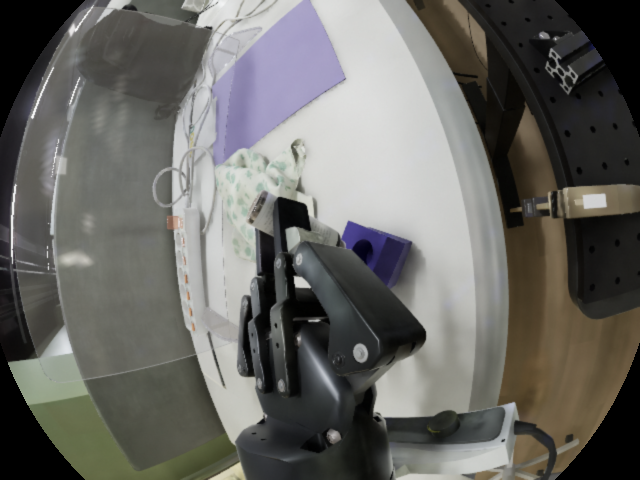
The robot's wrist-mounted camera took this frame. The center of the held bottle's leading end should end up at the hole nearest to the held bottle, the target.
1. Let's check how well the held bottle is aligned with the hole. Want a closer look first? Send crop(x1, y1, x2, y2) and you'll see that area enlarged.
crop(230, 160, 420, 350)
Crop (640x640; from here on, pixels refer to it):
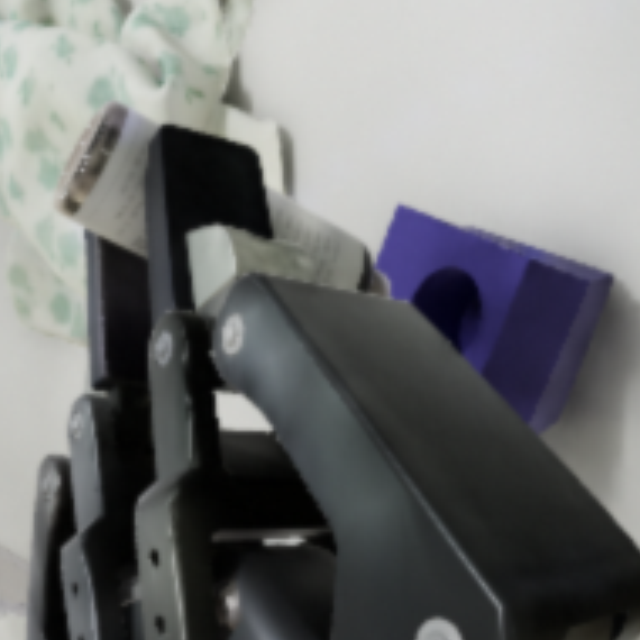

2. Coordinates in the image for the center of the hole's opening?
(442, 315)

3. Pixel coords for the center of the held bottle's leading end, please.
(365, 305)

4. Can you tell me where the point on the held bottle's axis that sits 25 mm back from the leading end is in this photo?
(273, 256)

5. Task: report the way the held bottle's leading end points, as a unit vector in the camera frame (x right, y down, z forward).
[0.79, 0.42, 0.44]

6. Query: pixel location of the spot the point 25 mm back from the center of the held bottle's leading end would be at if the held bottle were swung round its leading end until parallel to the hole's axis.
(273, 281)

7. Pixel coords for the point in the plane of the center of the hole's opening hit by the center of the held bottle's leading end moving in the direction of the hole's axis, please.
(451, 327)

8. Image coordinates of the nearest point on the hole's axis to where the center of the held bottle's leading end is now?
(357, 292)

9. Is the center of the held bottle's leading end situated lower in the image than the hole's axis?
Yes

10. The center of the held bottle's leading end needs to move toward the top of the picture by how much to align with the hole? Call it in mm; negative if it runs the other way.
2.3

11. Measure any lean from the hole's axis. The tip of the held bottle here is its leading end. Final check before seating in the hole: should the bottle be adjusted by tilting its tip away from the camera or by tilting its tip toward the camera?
It should be adjusted by tilting its tip 8° away from the camera.

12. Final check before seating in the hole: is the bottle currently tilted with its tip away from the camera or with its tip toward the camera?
It is tilted with its tip 8° toward the camera.

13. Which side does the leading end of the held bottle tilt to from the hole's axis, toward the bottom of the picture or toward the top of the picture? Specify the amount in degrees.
12° down

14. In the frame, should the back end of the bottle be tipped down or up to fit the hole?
down

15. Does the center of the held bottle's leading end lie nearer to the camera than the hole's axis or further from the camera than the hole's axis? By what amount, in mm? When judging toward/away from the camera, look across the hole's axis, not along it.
3.9 mm nearer

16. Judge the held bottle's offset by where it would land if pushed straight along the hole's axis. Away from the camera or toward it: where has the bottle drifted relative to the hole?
Toward it
